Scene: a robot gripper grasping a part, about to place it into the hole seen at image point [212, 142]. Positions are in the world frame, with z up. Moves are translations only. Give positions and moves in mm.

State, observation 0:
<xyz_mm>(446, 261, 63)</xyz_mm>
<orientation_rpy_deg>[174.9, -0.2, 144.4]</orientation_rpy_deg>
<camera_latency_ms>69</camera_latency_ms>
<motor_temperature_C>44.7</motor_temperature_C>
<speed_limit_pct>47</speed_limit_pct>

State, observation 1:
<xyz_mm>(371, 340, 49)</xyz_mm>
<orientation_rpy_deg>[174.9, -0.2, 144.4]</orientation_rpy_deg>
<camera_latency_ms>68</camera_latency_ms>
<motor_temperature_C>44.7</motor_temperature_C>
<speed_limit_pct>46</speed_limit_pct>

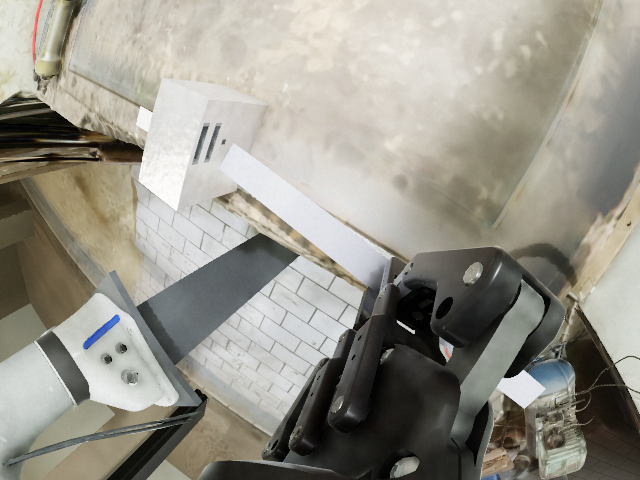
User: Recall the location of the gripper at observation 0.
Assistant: (446, 261, 63)
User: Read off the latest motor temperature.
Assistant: 44.7 C
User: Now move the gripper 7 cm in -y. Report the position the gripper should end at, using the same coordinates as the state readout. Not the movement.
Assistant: (371, 270, 49)
